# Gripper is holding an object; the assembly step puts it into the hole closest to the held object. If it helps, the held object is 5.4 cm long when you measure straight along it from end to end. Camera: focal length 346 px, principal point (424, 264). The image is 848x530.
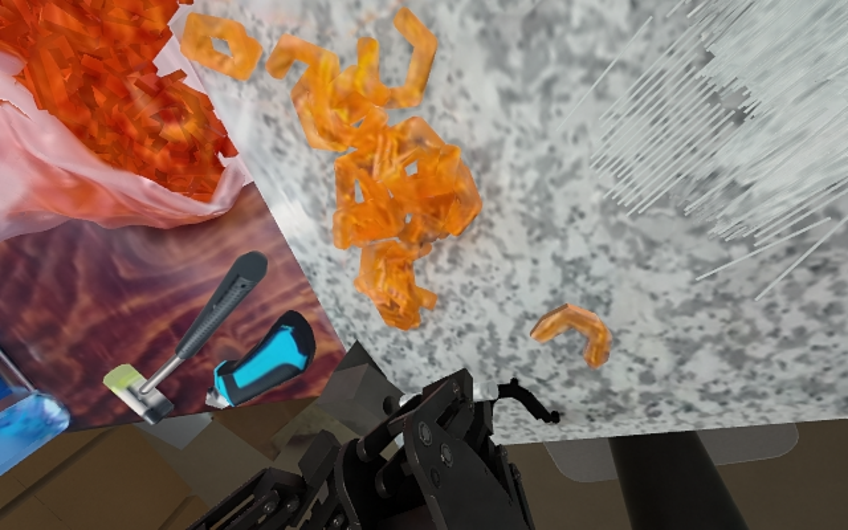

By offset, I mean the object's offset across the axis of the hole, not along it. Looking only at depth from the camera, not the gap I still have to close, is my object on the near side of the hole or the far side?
It's on the far side.
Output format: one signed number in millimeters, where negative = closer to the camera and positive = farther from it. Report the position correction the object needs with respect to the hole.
-5.9
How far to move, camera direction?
5.9 mm toward the camera.
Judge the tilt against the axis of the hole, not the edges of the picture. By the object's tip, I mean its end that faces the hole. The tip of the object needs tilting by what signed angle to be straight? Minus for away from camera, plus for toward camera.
-2°
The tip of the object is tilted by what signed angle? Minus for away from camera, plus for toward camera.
+2°
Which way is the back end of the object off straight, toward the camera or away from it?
Away from the camera, by 2°.
